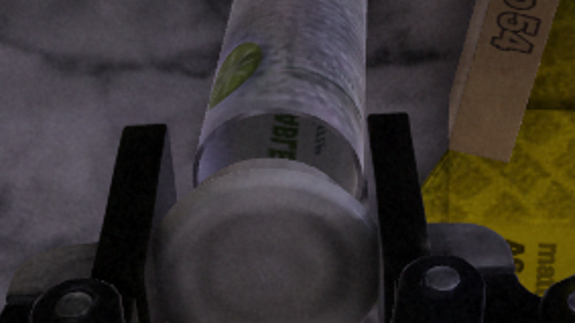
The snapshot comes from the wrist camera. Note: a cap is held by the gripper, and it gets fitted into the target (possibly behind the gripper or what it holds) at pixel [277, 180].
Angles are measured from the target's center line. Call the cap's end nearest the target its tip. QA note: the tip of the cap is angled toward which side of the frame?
Left
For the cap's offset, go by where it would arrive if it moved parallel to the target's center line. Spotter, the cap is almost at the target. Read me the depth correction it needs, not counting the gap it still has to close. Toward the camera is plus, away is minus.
-7 mm
